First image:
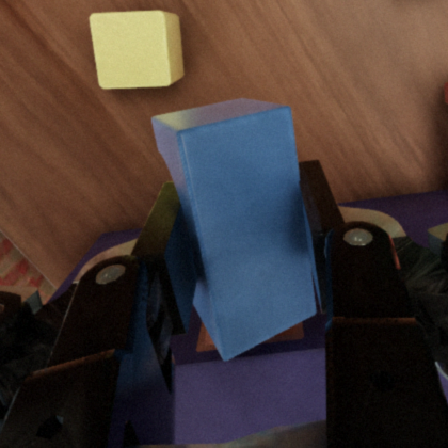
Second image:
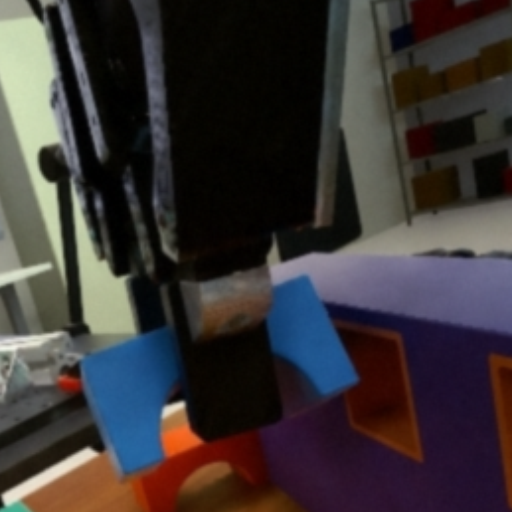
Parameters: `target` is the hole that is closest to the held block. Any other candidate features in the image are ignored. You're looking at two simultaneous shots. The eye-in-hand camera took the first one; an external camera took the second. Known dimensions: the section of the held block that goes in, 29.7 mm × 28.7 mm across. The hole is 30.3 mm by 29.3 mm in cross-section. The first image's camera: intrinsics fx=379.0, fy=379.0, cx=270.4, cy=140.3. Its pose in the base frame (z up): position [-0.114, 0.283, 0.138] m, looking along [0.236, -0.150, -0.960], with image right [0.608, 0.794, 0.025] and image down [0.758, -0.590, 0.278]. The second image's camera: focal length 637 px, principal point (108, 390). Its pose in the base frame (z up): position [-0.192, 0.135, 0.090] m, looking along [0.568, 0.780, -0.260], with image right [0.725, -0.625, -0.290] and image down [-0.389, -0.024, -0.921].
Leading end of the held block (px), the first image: (250, 307)
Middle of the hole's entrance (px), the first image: (251, 305)
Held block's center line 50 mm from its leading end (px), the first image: (222, 148)
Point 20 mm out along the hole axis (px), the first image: (242, 256)
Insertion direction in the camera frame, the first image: [0.13, 0.95, 0.28]
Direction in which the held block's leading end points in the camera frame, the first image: [0.13, 0.96, 0.25]
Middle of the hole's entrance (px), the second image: (372, 385)
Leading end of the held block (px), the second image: (314, 343)
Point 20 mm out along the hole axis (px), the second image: (304, 410)
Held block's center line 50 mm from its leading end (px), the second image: (137, 411)
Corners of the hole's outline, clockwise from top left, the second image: (333, 325), (396, 340), (417, 453), (353, 422)
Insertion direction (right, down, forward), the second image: [0.94, -0.33, 0.10]
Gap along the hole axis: 12.5 mm
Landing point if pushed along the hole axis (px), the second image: (357, 328)
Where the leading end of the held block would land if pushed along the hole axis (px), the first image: (256, 341)
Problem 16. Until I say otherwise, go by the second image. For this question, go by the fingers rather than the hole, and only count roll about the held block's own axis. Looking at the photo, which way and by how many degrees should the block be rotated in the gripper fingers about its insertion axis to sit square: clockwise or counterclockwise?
clockwise, 26°
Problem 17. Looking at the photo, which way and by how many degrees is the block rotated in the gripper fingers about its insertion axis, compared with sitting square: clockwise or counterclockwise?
counterclockwise, 26°
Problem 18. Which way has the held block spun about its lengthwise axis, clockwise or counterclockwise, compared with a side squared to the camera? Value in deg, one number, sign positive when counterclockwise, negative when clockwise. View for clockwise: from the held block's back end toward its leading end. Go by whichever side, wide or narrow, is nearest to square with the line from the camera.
+9
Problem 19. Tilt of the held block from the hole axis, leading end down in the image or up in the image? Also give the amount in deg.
Up, 1 degree
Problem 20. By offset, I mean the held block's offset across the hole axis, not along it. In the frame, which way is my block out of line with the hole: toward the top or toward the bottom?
top
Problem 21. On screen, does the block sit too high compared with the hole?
Yes
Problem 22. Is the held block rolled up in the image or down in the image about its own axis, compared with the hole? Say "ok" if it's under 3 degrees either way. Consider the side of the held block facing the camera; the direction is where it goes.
Up
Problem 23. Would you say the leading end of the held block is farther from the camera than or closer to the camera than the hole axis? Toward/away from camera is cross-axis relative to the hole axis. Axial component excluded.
Closer
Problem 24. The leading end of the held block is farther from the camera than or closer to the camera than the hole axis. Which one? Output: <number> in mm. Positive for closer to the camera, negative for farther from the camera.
+3.6
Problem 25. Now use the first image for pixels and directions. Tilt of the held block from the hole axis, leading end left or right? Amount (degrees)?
0 degrees
